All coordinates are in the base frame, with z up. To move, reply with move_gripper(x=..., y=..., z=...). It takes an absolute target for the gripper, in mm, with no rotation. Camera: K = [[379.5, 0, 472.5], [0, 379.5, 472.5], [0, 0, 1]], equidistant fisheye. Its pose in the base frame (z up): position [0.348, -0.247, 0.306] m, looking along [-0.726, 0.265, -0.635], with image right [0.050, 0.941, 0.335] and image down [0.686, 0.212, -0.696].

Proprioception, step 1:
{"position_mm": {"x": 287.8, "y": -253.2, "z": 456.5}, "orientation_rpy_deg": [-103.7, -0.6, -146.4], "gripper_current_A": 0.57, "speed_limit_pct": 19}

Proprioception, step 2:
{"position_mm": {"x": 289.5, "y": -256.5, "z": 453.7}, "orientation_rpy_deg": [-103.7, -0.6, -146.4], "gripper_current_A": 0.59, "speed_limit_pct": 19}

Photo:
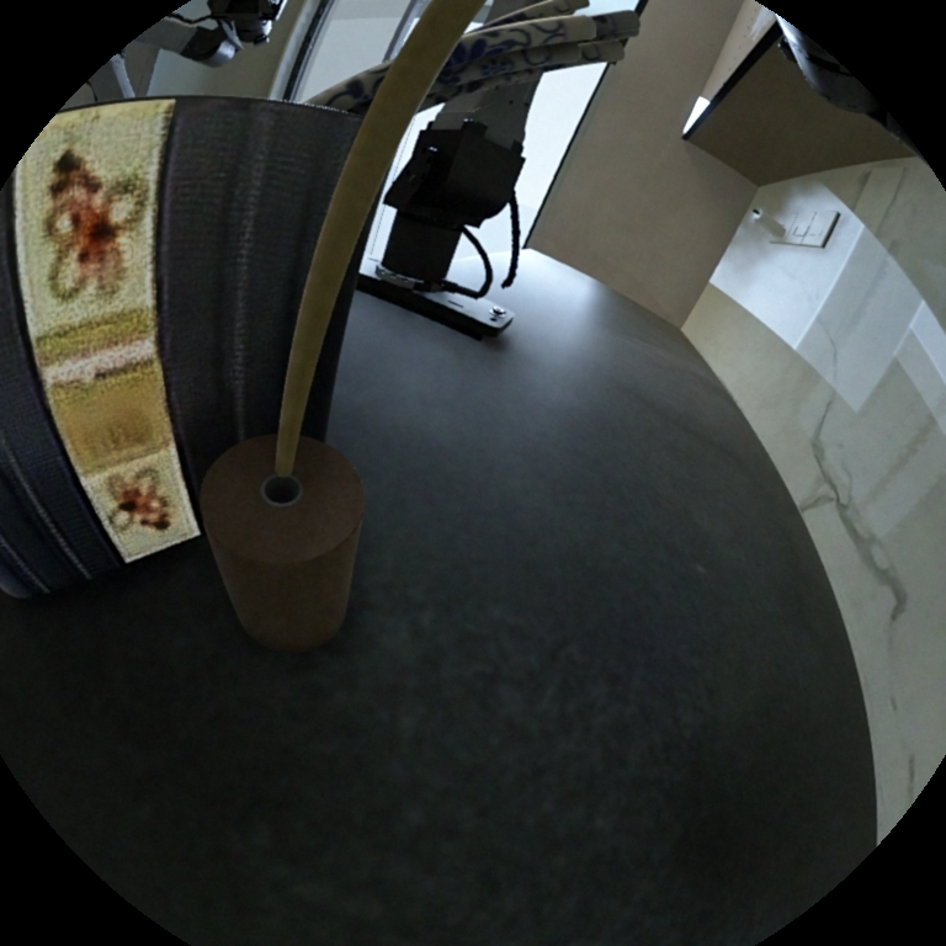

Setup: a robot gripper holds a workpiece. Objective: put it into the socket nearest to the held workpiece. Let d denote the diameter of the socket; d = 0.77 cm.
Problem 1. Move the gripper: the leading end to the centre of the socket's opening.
move_gripper(x=291.5, y=-256.2, z=450.6)
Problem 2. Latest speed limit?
19%
